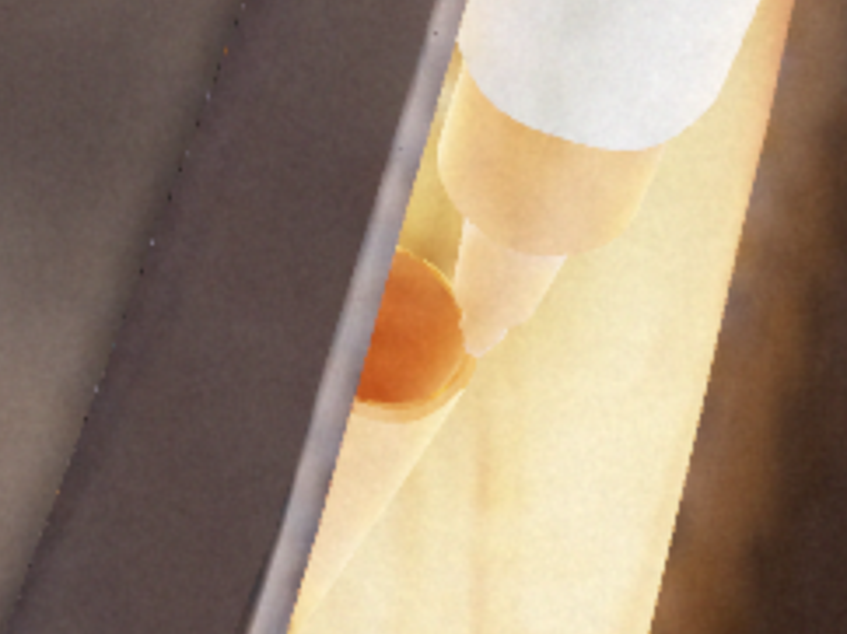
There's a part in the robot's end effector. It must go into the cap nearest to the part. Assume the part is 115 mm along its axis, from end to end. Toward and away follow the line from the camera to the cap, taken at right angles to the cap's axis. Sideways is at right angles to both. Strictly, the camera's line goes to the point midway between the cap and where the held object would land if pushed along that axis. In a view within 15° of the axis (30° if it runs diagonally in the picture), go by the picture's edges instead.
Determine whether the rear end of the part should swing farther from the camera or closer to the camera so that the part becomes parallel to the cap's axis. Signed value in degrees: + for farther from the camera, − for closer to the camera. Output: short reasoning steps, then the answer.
Leading end at [474, 348]
20 mm back along its center line: [565, 103]
If it were straight, that would be at [633, 103]
The difference has a component of 30.5 px closer to the camera
At about 13.91 px/mm, that's 30.5 / 13.91 = 2.2 mm
Its rear end leans asin(2.2 / 20) = 6° that way, so its leading end points farther from the camera
=> 6

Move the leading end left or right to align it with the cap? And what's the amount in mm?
5.5 mm left

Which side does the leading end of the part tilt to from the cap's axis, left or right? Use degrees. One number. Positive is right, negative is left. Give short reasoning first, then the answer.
Leading end at [474, 348]
20 mm back along its center line: [565, 103]
If it were straight, that would be at [633, 103]
The difference has a component of 58.2 px left
At about 21.33 px/mm, that's 58.2 / 21.33 = 2.7 mm
Its rear end leans asin(2.7 / 20) = 8° that way, so its leading end points right
=> 8

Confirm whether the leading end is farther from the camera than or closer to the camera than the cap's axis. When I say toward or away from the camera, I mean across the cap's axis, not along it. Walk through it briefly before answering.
Leading end at [474, 348], cap at [371, 319]
Gap along the axis ≈ 4.7 mm
Pushed straight in, it lands at [442, 399]
Its miss has a component of 31.0 px closer to the camera
Scale that way ≈ 14.09 px/mm
Offset = 31.0 / 14.09 = 2.2 mm
=> closer

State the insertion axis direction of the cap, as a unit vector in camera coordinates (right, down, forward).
[-0.43, 0.67, 0.61]

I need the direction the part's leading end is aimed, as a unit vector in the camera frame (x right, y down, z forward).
[-0.27, 0.68, 0.69]

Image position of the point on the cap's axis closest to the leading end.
[402, 267]
